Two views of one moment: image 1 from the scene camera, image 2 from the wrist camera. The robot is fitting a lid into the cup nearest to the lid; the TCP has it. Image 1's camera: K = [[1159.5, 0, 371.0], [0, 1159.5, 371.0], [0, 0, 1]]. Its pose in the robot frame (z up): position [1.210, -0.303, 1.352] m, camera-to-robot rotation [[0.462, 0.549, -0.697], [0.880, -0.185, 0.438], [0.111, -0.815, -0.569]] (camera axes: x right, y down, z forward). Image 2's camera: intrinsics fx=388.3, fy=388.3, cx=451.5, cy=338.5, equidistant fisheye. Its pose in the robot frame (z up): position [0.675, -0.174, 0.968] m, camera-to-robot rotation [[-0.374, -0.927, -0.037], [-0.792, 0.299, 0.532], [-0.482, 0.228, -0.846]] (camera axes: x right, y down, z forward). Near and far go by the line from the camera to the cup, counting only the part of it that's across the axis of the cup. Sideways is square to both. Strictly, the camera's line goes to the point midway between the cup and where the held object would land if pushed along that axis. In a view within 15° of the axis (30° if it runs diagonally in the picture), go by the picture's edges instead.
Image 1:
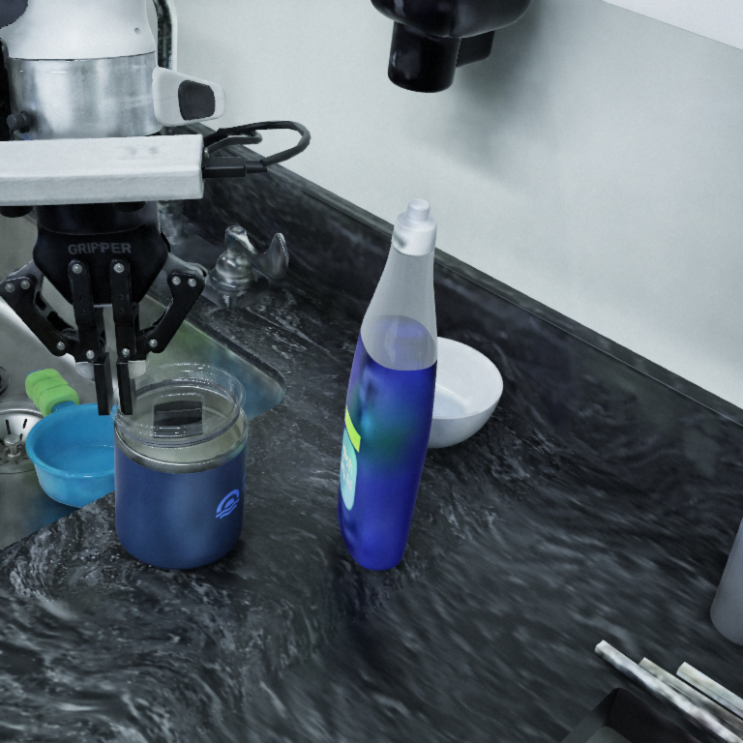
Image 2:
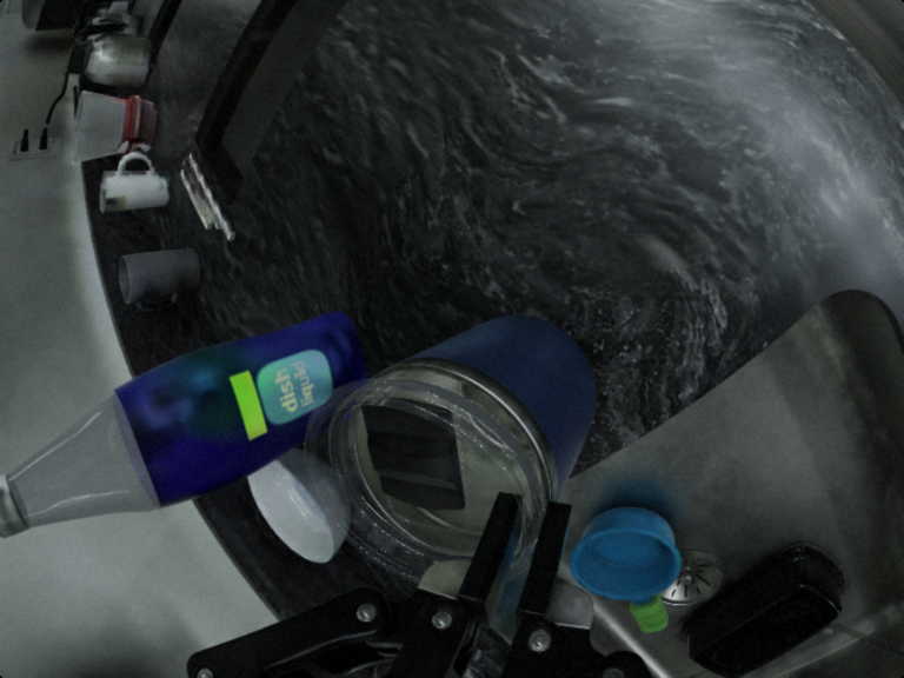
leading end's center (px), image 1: x=179, y=417
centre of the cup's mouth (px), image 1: x=181, y=422
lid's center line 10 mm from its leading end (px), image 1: x=177, y=404
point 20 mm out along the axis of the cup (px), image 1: x=182, y=398
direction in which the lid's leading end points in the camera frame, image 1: [0.00, 0.86, 0.50]
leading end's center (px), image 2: x=429, y=478
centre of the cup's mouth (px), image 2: x=436, y=476
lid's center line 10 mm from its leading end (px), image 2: x=417, y=495
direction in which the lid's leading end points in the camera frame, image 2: [0.38, -0.32, 0.87]
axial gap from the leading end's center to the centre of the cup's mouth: 7 mm
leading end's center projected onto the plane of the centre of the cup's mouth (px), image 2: x=439, y=469
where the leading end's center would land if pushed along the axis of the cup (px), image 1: x=178, y=425
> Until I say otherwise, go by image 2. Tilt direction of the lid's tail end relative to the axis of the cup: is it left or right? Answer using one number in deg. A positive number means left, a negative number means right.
-8
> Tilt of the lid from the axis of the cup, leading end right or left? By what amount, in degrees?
8 degrees left
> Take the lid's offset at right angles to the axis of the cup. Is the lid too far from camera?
No
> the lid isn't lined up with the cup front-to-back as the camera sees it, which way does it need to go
back, away from the camera
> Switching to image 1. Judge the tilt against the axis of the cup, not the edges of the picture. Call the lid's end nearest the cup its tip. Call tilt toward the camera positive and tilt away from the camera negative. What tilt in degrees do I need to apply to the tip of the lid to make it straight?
-5°
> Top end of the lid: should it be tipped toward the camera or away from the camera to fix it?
toward
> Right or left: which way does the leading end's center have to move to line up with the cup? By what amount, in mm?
2 mm right
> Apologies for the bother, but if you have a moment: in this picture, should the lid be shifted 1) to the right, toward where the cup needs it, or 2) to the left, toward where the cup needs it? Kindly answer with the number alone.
1
